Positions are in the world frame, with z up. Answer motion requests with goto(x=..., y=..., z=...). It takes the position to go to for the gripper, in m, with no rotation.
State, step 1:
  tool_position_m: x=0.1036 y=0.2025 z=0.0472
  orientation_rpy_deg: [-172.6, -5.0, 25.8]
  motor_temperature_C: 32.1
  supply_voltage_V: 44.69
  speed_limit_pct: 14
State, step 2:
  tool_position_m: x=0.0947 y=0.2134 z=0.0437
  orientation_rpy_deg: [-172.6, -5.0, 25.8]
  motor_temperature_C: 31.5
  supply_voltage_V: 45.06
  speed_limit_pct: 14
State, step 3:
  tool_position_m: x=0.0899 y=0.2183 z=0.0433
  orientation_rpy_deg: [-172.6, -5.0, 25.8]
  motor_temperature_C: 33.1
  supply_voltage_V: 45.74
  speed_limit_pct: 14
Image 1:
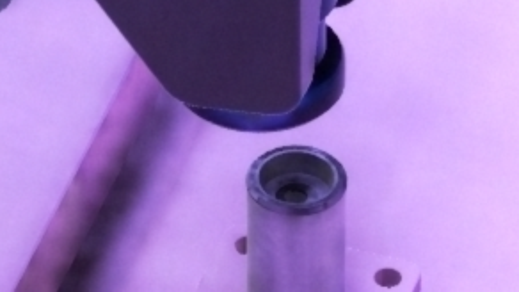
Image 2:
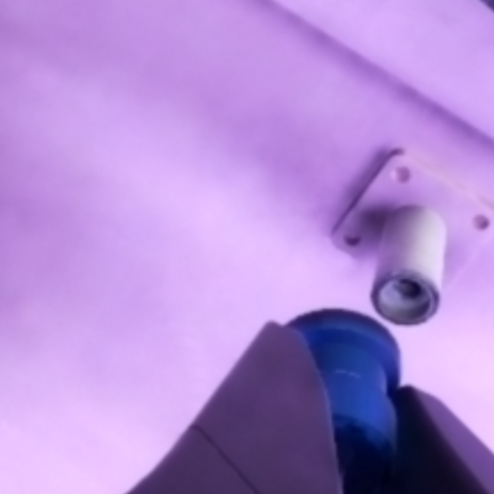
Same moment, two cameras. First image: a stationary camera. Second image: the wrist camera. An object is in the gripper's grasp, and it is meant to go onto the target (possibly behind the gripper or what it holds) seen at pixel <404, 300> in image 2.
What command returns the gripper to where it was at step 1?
goto(x=0.1036, y=0.2025, z=0.0472)

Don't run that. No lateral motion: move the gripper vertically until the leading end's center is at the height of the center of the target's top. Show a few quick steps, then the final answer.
Now at x=0.0899 y=0.2183 z=0.0433
Move by x=0.0000 y=0.0000 z=-0.0161
x: 0.0899 + 0.0000 = 0.0899
y: 0.2183 + 0.0000 = 0.2183
z: 0.0433 - 0.0161 = 0.0272
Answer: goto(x=0.0899, y=0.2183, z=0.0272)
